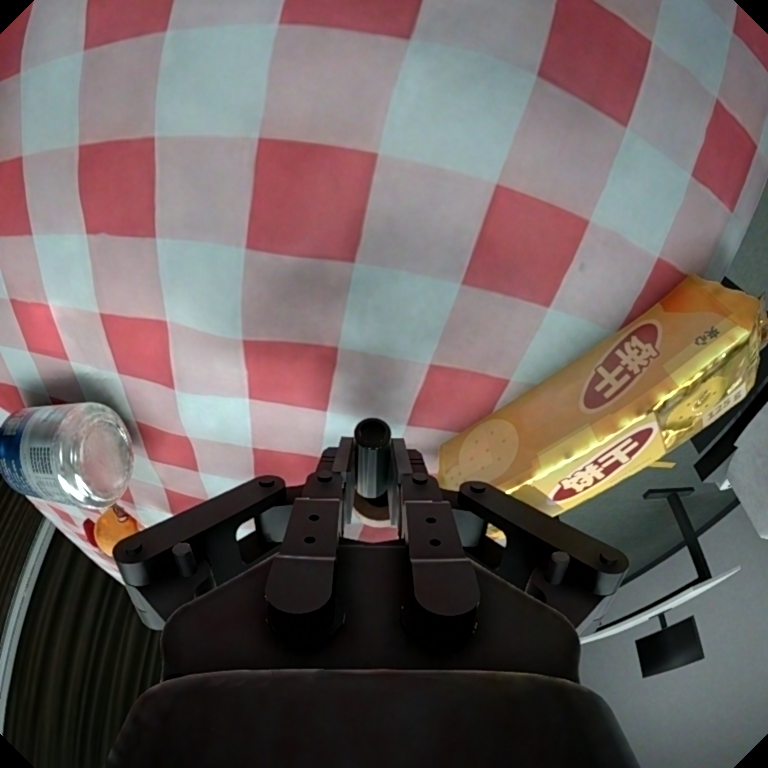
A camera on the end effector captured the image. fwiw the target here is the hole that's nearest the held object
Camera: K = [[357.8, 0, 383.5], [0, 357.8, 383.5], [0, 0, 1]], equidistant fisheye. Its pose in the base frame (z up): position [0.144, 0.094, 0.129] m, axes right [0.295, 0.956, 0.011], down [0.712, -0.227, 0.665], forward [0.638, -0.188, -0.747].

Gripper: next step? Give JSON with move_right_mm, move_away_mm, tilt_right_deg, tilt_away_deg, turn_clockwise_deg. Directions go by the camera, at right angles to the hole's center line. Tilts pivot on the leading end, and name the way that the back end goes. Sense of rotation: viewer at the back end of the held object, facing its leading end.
{"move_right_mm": 4.7, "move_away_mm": 1.0, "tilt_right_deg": 1, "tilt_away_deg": -8, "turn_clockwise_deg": 0}

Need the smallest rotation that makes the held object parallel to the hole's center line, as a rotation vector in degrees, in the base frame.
[3, 8, 0]

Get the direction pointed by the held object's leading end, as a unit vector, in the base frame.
[0.93, -0.33, -0.13]

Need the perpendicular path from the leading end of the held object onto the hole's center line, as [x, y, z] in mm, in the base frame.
[1.4, 4.5, -0.7]
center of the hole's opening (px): [380, 490]
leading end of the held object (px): [371, 482]
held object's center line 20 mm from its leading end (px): [371, 462]
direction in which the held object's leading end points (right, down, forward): [-0.04, 0.66, 0.75]
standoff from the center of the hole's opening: 15.2 mm
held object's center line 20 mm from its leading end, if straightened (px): [371, 468]
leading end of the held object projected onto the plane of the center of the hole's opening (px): [370, 491]
